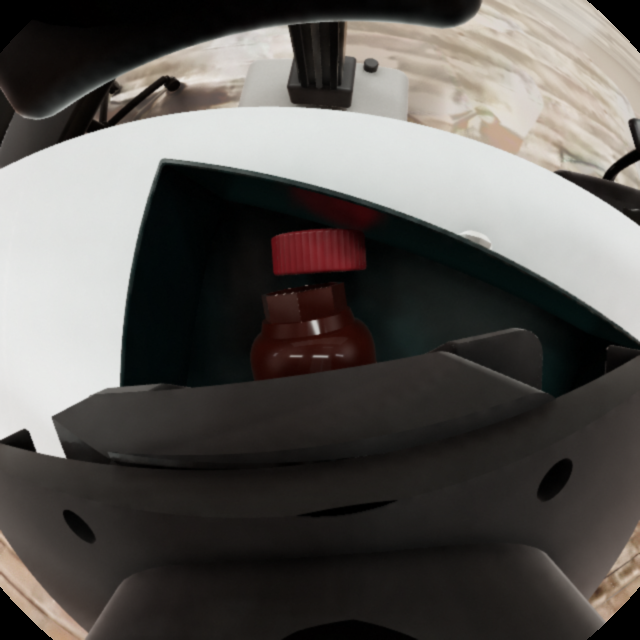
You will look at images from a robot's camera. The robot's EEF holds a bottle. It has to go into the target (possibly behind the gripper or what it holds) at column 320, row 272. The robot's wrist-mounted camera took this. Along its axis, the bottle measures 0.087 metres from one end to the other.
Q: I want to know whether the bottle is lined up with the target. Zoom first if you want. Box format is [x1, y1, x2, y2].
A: [220, 190, 440, 410]
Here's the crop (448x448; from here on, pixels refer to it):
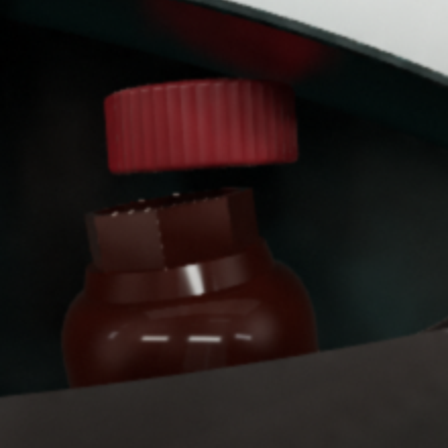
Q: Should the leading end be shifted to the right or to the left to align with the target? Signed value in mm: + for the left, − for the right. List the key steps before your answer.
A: Leading end at (166, 200), target at (203, 167)
Gap along the axis ≈ 5.0 mm
Pushed straight in, it lands at (164, 170)
Its miss has a component of 39.6 px to the left
Scale that way ≈ 5.7 px/mm
Offset = 39.6 / 5.7 = 6.9 mm
Answer: -6.9
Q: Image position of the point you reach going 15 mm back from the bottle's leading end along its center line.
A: (180, 285)
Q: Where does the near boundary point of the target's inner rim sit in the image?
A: (207, 168)
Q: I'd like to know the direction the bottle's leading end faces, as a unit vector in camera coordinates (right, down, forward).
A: [-0.15, -0.97, -0.18]
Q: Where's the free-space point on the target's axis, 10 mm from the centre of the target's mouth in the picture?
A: (207, 221)
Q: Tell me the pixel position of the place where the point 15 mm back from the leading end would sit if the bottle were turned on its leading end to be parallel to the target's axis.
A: (172, 286)
